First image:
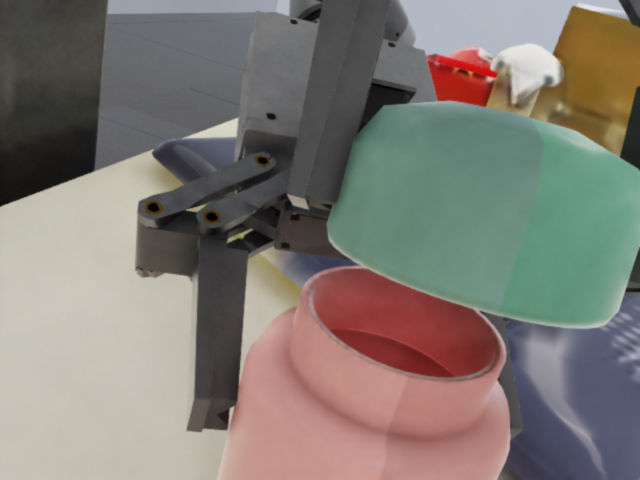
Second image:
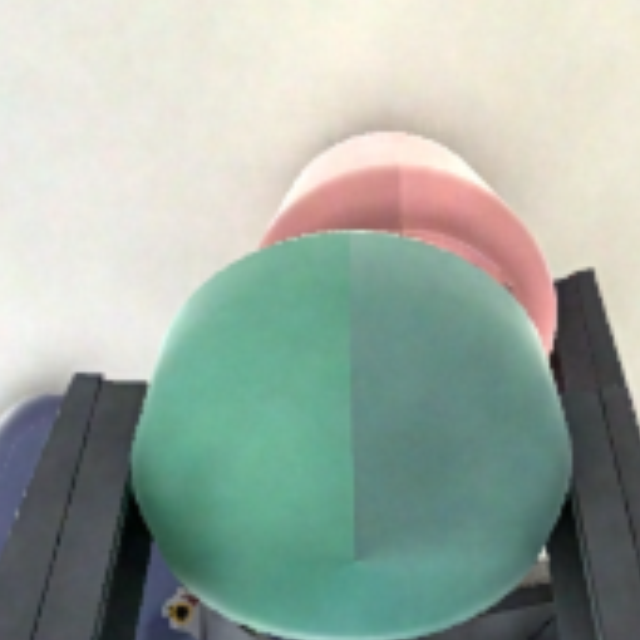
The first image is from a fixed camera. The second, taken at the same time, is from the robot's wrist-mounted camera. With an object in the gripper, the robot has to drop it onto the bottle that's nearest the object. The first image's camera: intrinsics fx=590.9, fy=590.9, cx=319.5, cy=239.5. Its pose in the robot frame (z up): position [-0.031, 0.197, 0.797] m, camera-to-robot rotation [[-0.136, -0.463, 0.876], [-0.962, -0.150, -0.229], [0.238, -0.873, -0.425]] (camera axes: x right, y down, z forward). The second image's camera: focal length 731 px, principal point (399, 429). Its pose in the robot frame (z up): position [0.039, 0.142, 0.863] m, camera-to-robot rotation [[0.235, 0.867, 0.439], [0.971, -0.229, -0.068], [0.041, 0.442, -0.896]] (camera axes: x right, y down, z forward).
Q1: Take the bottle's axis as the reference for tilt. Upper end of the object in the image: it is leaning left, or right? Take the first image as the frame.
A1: left
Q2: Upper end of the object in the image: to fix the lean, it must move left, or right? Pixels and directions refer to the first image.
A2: right
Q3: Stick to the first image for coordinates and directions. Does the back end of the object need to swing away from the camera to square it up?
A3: No
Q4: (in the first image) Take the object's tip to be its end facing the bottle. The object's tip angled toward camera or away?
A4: toward
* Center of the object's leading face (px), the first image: (463, 269)
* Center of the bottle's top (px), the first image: (403, 317)
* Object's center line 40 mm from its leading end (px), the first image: (511, 116)
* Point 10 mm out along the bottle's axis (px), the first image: (414, 286)
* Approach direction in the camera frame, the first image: [-0.24, 0.87, 0.42]
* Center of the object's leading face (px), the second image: (354, 399)
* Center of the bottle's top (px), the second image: (403, 365)
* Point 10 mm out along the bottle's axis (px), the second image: (405, 383)
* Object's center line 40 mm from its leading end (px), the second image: (355, 556)
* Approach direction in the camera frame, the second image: [-0.04, -0.44, 0.90]
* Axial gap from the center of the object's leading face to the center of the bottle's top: 18 mm
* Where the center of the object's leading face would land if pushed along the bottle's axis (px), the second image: (355, 365)
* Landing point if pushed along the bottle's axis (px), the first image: (440, 327)
